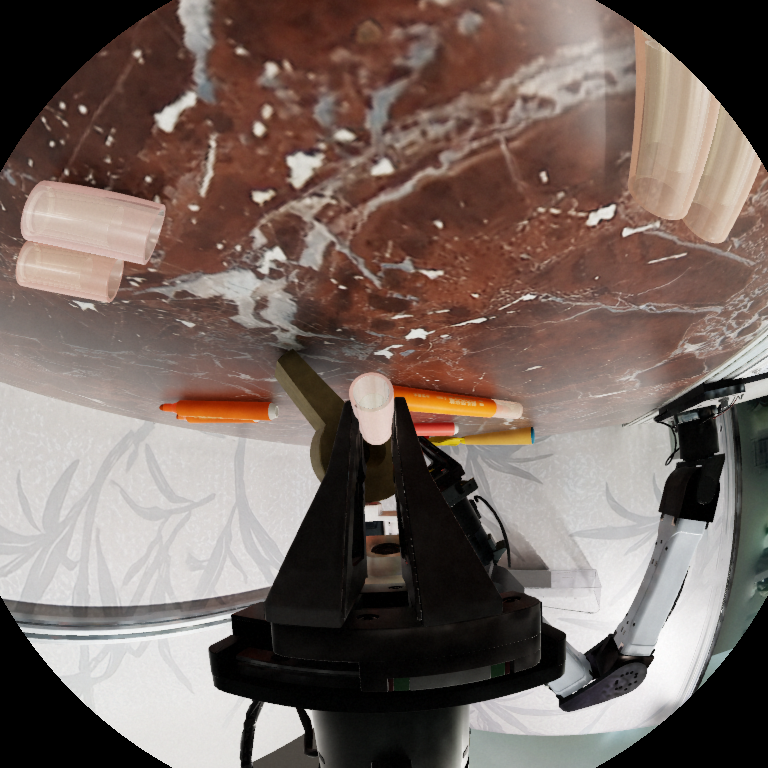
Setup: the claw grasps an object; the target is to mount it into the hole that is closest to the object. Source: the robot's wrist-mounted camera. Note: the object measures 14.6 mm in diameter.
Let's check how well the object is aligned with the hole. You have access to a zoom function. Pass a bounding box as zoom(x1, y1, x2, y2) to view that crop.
zoom(340, 330, 490, 480)
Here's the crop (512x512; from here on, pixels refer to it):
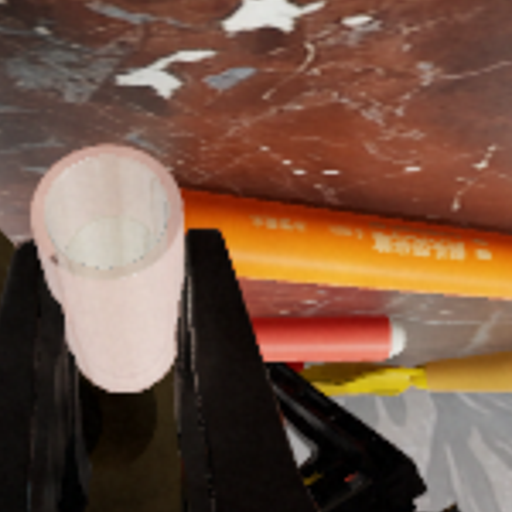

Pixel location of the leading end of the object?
x=124, y=338

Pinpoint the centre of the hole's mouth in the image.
x=104, y=413

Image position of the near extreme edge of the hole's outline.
x=50, y=427

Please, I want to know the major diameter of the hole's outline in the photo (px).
114 px

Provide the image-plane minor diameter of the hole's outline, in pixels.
107 px

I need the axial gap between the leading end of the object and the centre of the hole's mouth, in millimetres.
9 mm

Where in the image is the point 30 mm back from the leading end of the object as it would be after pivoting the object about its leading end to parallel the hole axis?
x=236, y=299

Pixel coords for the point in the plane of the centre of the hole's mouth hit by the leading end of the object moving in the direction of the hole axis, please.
x=98, y=346

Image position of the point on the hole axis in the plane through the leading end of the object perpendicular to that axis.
x=131, y=409

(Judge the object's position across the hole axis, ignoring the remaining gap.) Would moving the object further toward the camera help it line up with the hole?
Yes

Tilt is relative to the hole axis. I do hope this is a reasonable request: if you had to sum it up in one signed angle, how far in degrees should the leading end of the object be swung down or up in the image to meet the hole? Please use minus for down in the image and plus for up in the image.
+18°

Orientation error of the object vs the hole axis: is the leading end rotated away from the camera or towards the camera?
away

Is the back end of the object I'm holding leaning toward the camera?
Yes.
